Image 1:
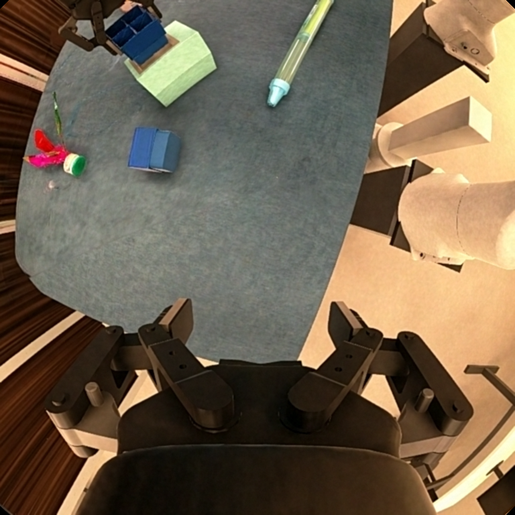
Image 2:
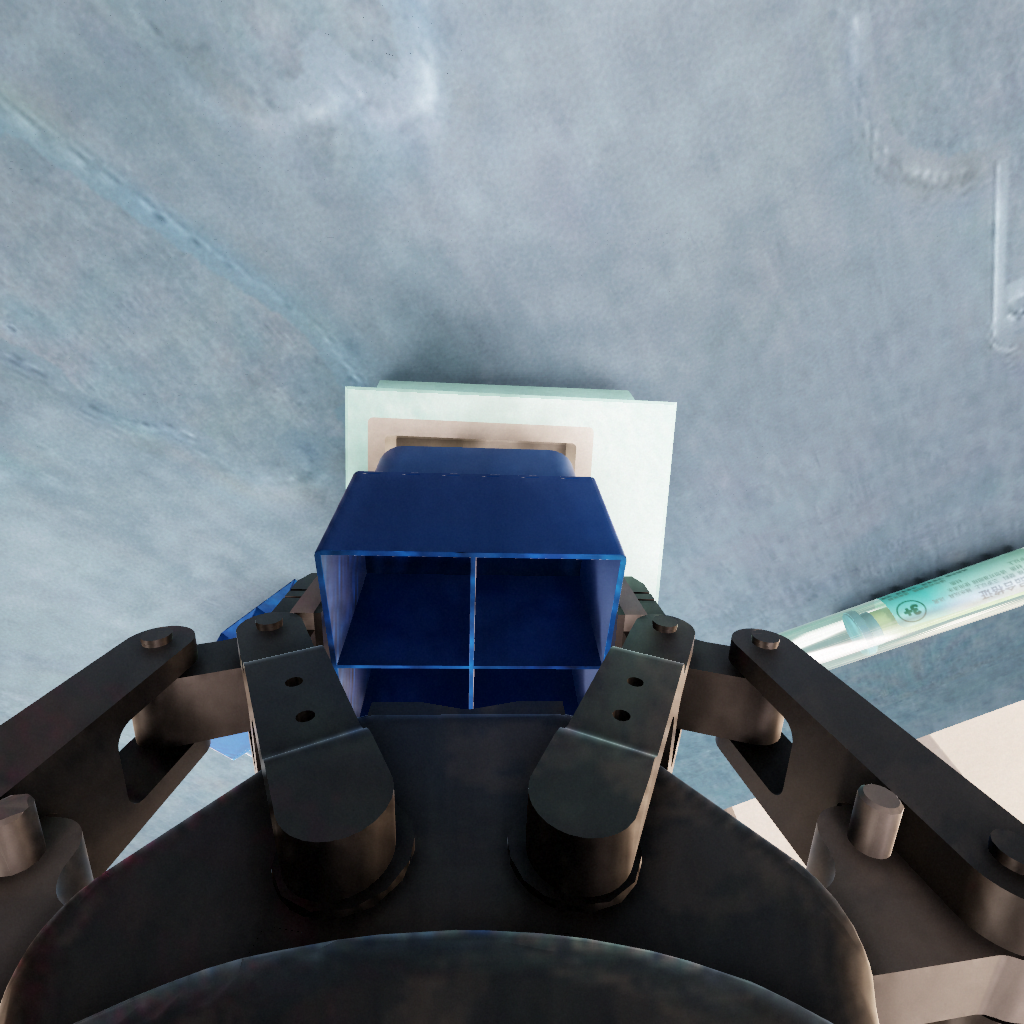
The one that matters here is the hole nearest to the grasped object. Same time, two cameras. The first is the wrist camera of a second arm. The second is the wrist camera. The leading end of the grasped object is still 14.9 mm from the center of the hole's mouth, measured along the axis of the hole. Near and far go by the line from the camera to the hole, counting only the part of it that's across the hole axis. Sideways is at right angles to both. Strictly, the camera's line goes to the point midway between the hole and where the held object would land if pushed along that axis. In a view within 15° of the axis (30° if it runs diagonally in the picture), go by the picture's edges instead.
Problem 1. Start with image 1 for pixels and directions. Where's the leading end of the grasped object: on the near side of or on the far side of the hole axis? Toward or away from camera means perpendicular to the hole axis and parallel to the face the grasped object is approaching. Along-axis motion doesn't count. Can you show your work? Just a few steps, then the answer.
Image 1: leading end at [146, 45], hole at [152, 51]
Image 2: leading end at [475, 532], hole at [478, 532]
Let g be the gap along the axis, d the offset away from image 1's camera, and s the offset to the right in image 1
s ≈ -0.9 mm
In image 1 it looks 14.8 mm out along the axis: 0.9 g + 0.43 d = 14.8
In image 2 it looks 0.0 mm out along the axis: 0.21 g - 0.98 d + 0.01 s = 0.0
Solving: g = 14.9 mm, d = 3.2 mm
Answer: far side

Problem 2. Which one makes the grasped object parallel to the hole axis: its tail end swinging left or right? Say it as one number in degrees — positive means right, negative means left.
-1

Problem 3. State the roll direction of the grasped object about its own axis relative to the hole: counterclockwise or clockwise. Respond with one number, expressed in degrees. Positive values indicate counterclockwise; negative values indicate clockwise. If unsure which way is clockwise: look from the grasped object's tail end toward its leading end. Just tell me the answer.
1

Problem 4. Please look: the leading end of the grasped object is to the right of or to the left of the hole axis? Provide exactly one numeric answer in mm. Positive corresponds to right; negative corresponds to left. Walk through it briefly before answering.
Leading end at [146, 45], hole at [152, 51]
Gap along the axis ≈ 14.9 mm
Pushed straight in, it lands at [151, 50]
Its miss has a component of 0.6 px left
Scale that way ≈ 0.64 px/mm
Offset = 0.6 / 0.64 = 0.9 mm
Answer: -0.9

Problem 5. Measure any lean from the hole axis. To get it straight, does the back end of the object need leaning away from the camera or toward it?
Away from the camera

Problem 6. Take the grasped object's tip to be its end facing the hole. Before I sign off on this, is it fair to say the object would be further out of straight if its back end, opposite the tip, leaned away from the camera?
No

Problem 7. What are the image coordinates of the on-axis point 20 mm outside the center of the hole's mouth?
[145, 43]

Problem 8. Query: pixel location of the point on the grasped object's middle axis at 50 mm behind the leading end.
[131, 28]

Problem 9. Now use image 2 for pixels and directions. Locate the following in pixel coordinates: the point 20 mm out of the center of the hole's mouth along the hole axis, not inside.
[477, 546]

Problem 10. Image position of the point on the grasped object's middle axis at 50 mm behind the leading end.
[472, 639]

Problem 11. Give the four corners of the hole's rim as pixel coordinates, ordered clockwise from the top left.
[384, 435], [576, 443], [564, 623], [383, 619]

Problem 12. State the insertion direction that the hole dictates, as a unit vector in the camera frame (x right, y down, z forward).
[-0.05, -0.17, 0.98]

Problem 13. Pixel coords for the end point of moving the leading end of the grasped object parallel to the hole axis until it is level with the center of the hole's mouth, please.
[476, 524]
